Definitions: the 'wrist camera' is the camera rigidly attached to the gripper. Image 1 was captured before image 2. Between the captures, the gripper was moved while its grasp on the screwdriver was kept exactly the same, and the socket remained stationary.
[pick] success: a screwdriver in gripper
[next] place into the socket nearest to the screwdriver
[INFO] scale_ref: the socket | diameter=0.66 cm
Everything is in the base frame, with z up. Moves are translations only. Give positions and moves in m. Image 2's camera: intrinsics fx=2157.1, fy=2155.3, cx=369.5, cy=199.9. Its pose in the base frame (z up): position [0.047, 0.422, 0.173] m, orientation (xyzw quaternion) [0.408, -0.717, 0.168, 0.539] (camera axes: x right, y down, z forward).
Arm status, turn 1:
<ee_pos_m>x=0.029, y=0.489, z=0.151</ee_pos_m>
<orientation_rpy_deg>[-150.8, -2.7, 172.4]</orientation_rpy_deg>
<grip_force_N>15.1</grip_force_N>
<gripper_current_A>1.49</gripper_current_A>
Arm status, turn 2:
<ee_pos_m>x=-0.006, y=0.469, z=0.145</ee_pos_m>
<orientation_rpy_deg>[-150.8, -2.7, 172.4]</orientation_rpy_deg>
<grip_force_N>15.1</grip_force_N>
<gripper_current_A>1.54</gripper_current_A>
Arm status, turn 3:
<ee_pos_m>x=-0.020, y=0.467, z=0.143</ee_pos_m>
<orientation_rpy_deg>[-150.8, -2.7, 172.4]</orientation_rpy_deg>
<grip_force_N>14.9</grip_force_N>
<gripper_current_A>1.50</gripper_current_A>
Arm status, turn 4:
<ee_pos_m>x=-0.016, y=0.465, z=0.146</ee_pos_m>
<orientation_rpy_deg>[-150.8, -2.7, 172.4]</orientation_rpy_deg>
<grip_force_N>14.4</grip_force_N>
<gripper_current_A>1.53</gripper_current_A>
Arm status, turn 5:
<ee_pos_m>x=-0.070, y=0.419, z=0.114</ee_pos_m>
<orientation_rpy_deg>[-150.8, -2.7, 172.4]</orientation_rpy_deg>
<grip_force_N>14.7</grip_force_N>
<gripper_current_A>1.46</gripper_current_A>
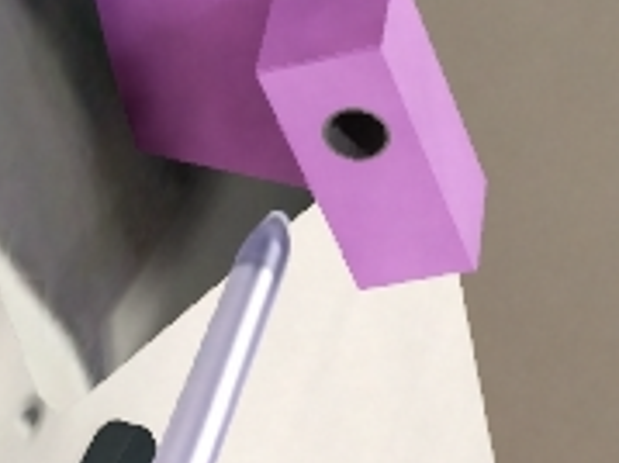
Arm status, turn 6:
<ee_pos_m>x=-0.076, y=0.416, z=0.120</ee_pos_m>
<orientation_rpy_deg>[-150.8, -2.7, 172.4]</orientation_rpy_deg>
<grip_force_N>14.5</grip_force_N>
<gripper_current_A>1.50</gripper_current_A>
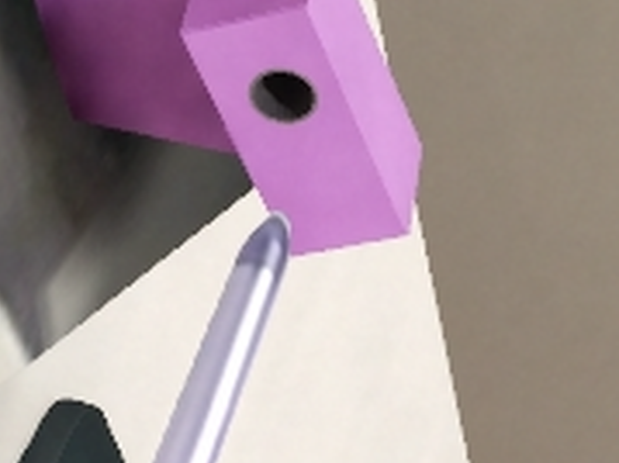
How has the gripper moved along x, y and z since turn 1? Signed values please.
x=-0.105, y=-0.073, z=-0.031
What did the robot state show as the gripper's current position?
x=-0.076, y=0.416, z=0.120
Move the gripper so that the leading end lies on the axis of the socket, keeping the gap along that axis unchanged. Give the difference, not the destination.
x=0.007, y=0.000, z=0.000
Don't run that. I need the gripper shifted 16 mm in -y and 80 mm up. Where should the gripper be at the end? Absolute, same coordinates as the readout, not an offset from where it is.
x=-0.076, y=0.400, z=0.200
